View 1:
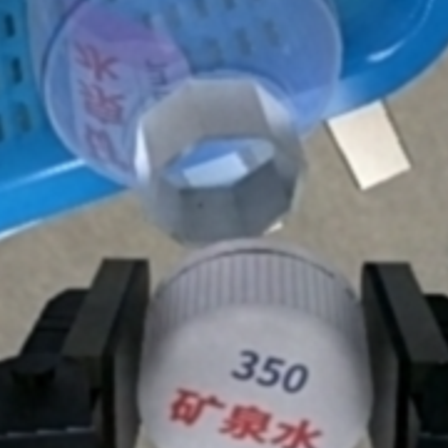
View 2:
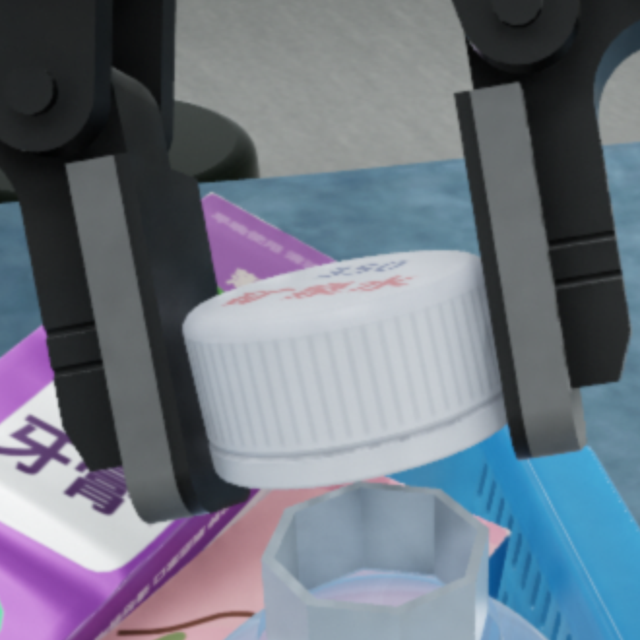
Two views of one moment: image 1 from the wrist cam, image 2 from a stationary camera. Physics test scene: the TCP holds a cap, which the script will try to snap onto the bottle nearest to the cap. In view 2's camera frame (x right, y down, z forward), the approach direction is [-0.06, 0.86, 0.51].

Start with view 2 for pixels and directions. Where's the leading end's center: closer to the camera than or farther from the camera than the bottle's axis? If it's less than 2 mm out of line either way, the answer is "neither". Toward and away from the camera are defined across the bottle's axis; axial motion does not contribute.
closer
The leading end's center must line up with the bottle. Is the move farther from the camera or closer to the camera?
farther
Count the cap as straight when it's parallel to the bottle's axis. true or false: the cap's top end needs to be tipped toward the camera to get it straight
true
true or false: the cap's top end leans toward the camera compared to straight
false
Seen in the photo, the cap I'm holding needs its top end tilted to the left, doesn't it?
No
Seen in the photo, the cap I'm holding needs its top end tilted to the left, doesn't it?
No
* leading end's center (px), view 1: (254, 328)
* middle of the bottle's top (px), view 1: (227, 192)
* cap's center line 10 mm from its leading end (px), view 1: (254, 373)
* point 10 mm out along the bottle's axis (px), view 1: (240, 238)
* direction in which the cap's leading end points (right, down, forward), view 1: [0.01, -0.45, 0.89]
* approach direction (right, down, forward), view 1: [-0.20, -0.65, 0.73]
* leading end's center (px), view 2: (368, 435)
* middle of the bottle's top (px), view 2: (378, 543)
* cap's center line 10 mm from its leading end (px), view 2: (348, 346)
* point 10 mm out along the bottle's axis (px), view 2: (377, 474)
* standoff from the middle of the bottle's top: 20.7 mm
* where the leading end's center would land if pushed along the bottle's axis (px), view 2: (372, 586)
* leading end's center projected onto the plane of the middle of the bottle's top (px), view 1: (227, 228)
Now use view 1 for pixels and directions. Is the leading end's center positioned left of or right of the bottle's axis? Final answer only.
left
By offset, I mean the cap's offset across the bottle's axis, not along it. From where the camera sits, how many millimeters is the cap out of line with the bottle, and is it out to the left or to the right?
1.6 mm, to the left
